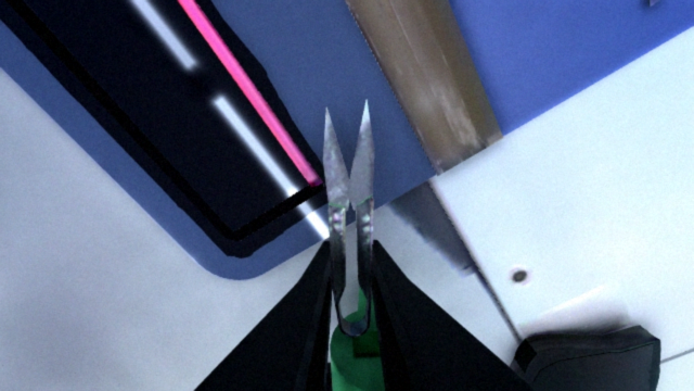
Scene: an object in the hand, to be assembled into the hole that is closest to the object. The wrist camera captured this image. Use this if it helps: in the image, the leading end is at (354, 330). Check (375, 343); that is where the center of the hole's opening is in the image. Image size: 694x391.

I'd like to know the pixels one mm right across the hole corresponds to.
2.0

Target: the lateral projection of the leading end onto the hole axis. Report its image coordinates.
(375, 339)

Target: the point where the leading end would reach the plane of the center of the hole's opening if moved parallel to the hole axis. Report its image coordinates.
(354, 334)

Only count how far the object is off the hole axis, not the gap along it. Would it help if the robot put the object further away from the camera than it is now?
No

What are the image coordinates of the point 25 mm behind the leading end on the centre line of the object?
(353, 291)

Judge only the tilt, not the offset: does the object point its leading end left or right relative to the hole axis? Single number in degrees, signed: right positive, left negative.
0

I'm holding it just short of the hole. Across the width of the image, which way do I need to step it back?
To the right.

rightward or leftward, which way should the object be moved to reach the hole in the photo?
rightward

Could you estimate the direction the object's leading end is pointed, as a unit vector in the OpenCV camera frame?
[0.03, 0.94, 0.33]
